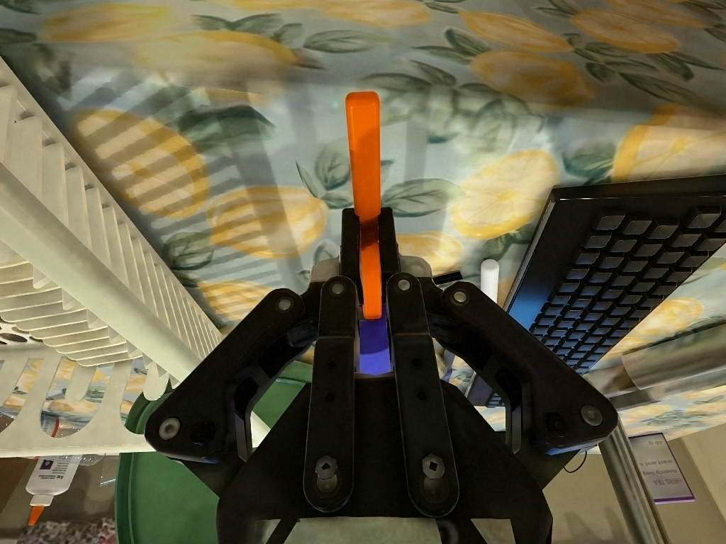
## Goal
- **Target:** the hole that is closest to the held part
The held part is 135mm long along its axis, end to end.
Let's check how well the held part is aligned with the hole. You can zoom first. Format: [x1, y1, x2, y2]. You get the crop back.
[320, 270, 420, 370]
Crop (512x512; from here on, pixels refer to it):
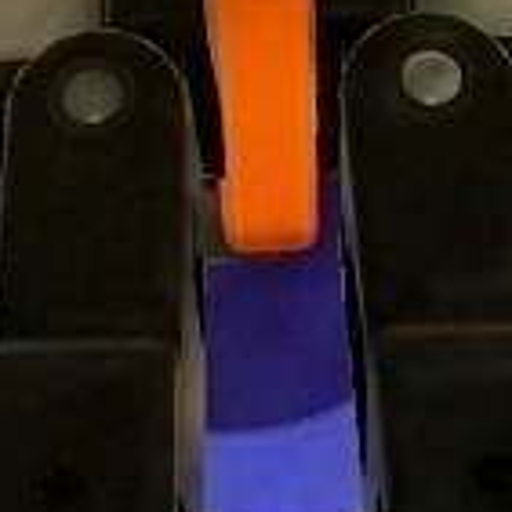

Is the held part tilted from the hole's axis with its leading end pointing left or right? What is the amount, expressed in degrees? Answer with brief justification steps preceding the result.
Leading end at (270, 233)
30 mm back along its center line: (264, 88)
If it were straight, that would be at (263, 89)
The difference has a component of 0.2 px right
At about 9.4 px/mm, that's 0.2 / 9.4 = 0.0 mm
Its back end leans asin(0.0 / 30) = 0° that way
=> 0°

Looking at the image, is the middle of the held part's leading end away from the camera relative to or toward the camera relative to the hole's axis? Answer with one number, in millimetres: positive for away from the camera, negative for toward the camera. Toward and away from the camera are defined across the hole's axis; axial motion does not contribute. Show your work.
Leading end at (270, 233), hole at (231, 224)
Gap along the axis ≈ 0.6 mm
Pushed straight in, it lands at (271, 236)
Its miss has a component of 14.3 px toward the camera
Scale that way ≈ 7.22 px/mm
Offset = 14.3 / 7.22 = 2.0 mm
=> -2.0
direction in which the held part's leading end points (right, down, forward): [0.05, 0.61, 0.79]
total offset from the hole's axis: 5.0 mm
